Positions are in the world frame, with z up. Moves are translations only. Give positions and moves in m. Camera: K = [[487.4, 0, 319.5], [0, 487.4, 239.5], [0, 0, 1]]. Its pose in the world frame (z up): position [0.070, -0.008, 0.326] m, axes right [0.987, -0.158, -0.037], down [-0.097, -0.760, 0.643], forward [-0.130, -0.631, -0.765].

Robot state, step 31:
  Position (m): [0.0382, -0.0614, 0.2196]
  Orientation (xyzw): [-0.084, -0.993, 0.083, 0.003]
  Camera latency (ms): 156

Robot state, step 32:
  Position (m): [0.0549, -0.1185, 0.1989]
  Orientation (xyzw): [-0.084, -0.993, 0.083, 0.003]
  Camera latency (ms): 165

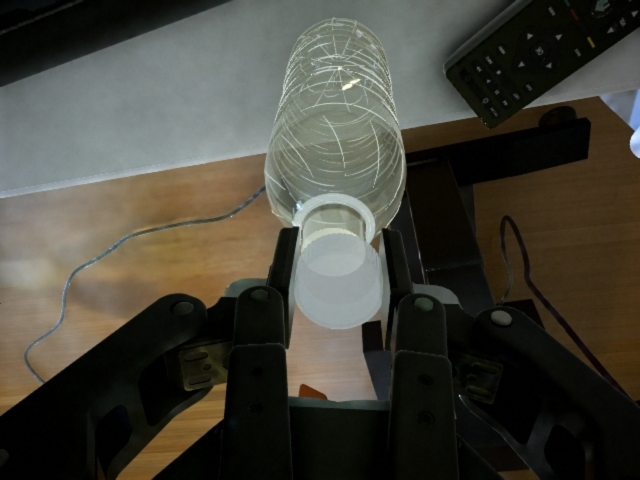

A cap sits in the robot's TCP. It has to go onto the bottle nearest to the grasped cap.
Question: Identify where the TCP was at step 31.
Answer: [0.0382, -0.0614, 0.2196]

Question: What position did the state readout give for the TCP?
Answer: [0.0549, -0.1185, 0.1989]

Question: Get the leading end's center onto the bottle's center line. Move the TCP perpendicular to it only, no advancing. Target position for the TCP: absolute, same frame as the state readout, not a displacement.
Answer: [0.0521, -0.1224, 0.1989]
